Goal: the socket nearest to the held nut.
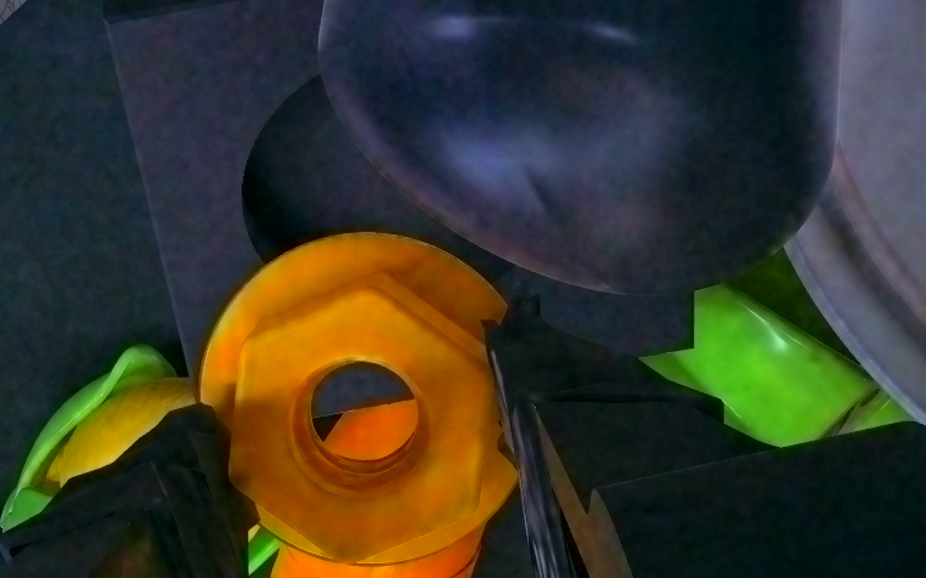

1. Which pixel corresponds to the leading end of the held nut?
x=367, y=400
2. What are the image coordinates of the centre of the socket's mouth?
x=402, y=189
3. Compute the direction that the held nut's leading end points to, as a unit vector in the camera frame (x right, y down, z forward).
[0.11, -0.14, 0.98]
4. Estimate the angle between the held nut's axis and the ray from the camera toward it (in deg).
13°
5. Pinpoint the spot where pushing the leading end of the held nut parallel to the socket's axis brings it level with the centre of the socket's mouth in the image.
x=332, y=244
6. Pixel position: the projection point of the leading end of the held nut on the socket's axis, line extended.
x=447, y=340
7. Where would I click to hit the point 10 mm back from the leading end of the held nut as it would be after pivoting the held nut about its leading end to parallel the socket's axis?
x=382, y=467
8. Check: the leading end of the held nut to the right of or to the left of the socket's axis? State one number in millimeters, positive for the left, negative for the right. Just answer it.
9
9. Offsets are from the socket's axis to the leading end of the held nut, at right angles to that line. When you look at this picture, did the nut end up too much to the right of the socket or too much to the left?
left
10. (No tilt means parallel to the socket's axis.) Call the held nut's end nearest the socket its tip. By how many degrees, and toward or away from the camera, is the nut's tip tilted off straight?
31 degrees, away from the camera.
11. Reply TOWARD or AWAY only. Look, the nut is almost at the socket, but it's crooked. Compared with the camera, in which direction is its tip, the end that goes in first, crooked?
AWAY
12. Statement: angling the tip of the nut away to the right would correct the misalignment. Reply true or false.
false
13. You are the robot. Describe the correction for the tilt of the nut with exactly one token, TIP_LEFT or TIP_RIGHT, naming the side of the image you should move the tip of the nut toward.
TIP_LEFT
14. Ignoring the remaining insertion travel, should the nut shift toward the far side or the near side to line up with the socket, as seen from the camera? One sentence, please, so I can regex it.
It should shift toward the near side.
